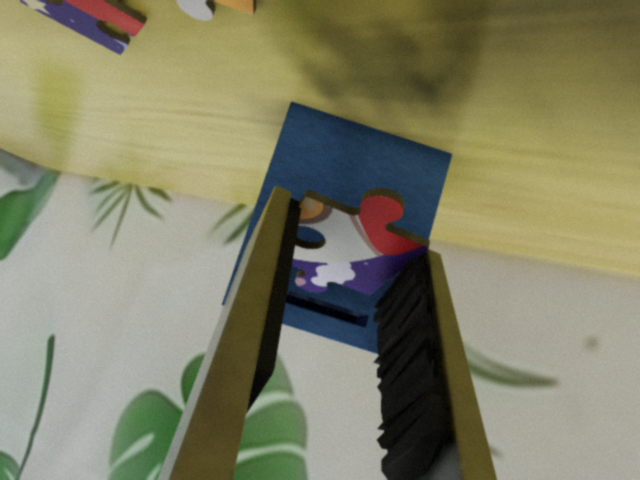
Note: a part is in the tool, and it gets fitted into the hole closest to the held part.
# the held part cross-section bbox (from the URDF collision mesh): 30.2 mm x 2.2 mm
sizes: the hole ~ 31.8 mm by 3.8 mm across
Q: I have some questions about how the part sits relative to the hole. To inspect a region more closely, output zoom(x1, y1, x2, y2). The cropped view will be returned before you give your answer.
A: zoom(140, 160, 420, 440)
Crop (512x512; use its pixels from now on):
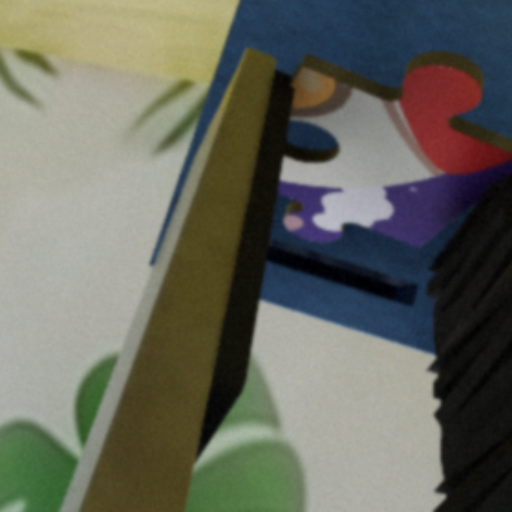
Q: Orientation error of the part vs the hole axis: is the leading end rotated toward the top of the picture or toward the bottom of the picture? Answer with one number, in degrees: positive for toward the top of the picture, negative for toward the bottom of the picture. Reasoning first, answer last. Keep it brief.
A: Leading end at [304, 232]
50 mm back along its center line: [457, 68]
If it were straight, that would be at [328, 200]
The difference has a component of 140.6 px toward the top of the picture
At about 9.19 px/mm, that's 140.6 / 9.19 = 15.3 mm
Its rear end leans asin(15.3 / 50) = 18° that way, so its leading end points toward the bottom of the picture
=> -18
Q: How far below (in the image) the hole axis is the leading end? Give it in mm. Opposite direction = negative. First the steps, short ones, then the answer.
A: Leading end at [304, 232], hole at [325, 267]
Gap along the axis ≈ 12.8 mm
Pushed straight in, it lands at [300, 237]
Its miss has a component of 30.0 px toward the top of the picture
Scale that way ≈ 5.99 px/mm
Offset = 30.0 / 5.99 = 5.0 mm
=> -5.0
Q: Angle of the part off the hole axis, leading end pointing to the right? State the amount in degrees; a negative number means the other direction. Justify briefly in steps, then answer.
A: Leading end at [304, 232]
50 mm back along its center line: [457, 68]
If it were straight, that would be at [328, 200]
The difference has a component of 136.5 px to the right
At about 9.25 px/mm, that's 136.5 / 9.25 = 14.8 mm
Its rear end leans asin(14.8 / 50) = 17° that way, so its leading end points to the left
=> -17
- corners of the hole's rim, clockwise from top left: [238, 227], [418, 284], [412, 306], [231, 249]
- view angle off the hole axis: 4 deg
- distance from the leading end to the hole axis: 6.6 mm
